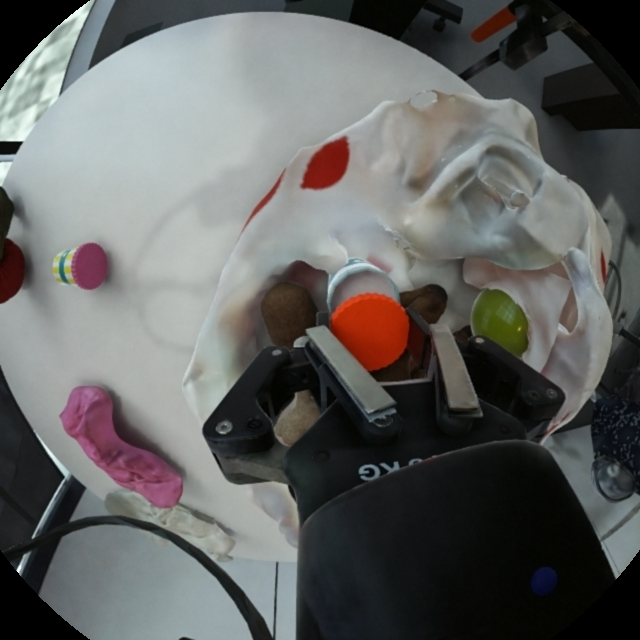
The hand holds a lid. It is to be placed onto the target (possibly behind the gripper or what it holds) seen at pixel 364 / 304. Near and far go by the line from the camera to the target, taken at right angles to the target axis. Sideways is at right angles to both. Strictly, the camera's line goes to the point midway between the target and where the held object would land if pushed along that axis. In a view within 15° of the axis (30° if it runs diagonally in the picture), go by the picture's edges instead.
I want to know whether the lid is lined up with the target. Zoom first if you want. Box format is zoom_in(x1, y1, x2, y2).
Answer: zoom_in(250, 230, 460, 440)
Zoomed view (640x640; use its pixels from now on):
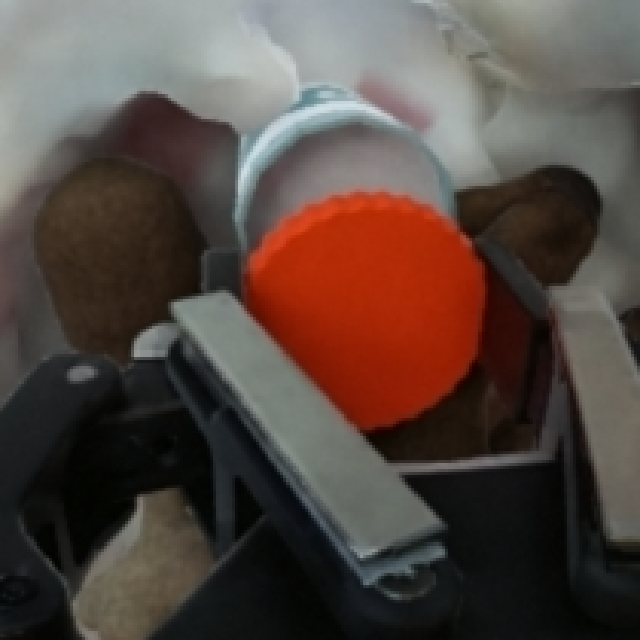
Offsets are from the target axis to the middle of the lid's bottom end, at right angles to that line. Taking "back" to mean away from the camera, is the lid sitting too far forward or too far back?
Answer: too far back
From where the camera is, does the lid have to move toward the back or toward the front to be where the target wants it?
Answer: front
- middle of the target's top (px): (350, 226)
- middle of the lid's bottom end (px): (360, 308)
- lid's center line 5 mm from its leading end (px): (364, 320)
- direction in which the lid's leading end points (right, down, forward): [-0.02, -0.43, 0.90]
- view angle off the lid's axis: 30 deg
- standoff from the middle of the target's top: 4.2 mm
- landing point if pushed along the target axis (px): (356, 299)
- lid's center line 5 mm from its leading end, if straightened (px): (365, 319)
